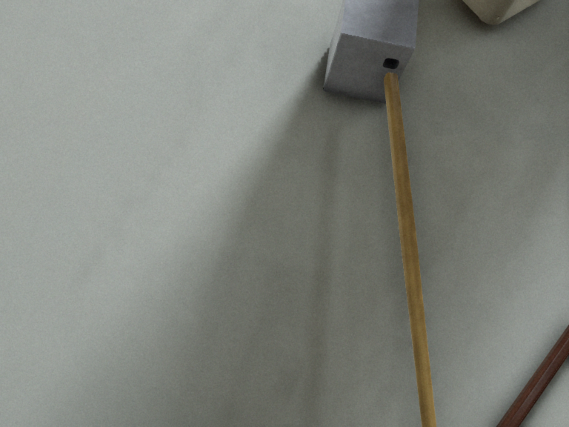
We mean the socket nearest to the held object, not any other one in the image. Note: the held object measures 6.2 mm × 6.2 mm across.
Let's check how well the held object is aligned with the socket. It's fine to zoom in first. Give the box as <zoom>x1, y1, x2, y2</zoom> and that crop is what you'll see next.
<zoom>360, 40, 460, 140</zoom>
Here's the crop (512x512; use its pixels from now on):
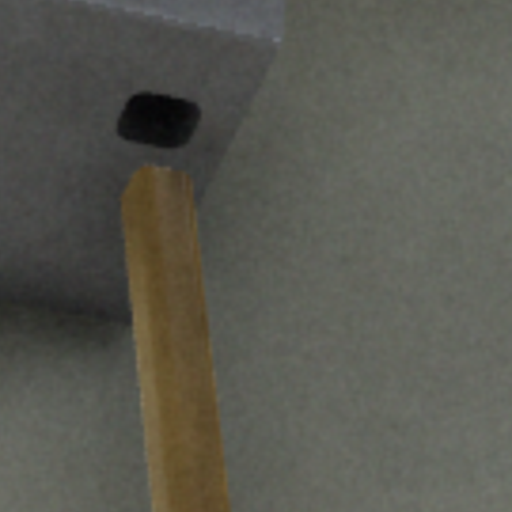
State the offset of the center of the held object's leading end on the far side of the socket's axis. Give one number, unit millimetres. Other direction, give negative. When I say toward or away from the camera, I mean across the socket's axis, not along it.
-0.5
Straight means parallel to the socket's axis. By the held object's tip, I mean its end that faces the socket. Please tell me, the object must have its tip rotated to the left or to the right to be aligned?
To the right.
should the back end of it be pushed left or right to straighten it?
left
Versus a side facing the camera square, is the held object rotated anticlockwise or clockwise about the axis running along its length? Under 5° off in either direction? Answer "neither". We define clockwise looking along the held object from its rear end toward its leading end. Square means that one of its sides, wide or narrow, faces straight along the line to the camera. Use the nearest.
Clockwise
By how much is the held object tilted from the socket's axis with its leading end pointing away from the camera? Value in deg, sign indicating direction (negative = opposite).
4
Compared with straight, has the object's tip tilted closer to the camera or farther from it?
Farther from the camera.
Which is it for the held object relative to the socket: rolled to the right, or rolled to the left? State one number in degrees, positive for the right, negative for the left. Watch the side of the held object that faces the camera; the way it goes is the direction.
5
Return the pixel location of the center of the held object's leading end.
(155, 184)
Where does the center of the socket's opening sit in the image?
(158, 121)
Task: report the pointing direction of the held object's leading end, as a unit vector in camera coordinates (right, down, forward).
[0.01, -0.88, 0.48]
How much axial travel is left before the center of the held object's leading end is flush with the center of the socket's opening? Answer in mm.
8.5 mm
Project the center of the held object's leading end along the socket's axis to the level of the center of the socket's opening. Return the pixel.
(161, 117)
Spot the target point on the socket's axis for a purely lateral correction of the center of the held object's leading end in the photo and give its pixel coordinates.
(151, 188)
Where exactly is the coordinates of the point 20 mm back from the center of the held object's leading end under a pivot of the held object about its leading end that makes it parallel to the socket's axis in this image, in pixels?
(139, 348)
